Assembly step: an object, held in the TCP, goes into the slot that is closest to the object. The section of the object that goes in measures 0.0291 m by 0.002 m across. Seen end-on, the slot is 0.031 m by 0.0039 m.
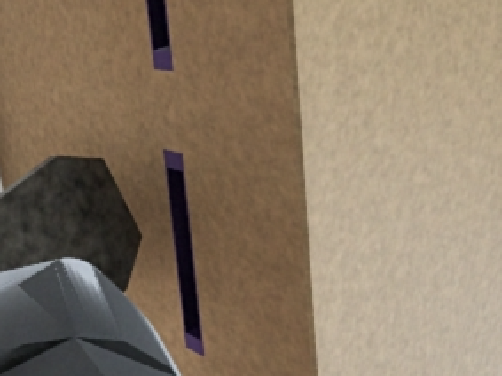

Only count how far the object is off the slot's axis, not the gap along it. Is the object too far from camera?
Yes
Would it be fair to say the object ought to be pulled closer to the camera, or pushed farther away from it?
pulled
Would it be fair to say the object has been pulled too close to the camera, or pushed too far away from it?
pushed
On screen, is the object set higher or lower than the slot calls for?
higher
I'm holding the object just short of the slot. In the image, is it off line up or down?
up
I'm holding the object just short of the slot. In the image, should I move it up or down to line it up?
down
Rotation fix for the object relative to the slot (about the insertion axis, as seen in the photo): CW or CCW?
CW
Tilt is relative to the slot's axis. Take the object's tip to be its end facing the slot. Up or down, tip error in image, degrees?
Up 18°
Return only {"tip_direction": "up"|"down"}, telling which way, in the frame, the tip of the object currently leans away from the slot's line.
{"tip_direction": "up"}
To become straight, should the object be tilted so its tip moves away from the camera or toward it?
It should be tilted so its tip moves toward the camera.
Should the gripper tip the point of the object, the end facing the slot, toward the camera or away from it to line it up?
Toward the camera
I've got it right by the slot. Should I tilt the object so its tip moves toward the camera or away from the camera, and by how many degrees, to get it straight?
Tip toward the camera, 3°
